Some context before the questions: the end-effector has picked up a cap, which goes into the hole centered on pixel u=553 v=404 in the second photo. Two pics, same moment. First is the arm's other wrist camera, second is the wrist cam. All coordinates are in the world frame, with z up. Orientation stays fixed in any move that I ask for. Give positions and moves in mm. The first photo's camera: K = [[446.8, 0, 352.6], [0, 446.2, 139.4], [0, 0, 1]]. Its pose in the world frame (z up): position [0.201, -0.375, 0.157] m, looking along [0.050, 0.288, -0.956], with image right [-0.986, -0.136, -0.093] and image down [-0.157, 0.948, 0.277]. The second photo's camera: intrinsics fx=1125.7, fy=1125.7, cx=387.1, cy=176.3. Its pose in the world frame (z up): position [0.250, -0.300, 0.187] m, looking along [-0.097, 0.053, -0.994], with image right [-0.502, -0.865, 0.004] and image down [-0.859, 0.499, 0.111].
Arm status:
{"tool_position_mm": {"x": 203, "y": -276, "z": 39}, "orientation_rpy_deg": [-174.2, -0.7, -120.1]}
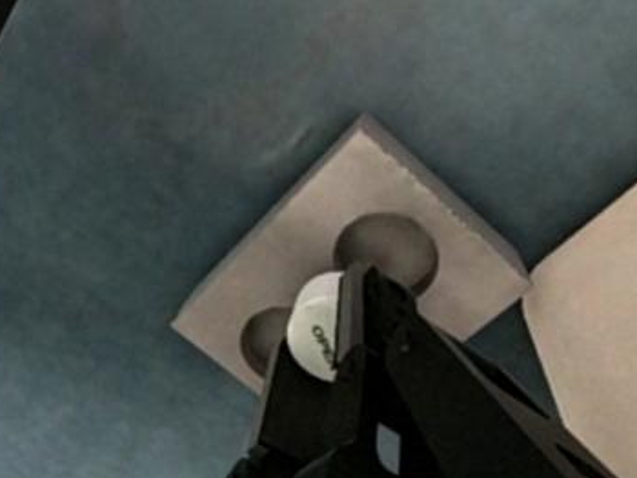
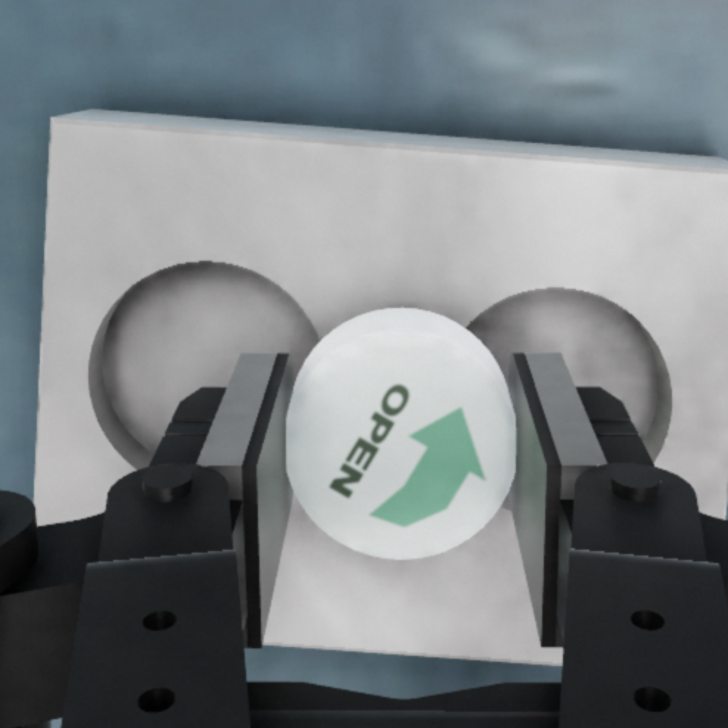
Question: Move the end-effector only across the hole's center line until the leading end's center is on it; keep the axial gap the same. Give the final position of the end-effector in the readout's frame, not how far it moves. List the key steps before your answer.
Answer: Now at {"x": 203, "y": -276, "z": 39}
Move by {"x": -11, "y": -20, "z": 0}
x: 203 - 11 = 192
y: -276 - 20 = -296
z: 39 + 0 = 39
Final answer: {"x": 192, "y": -296, "z": 39}
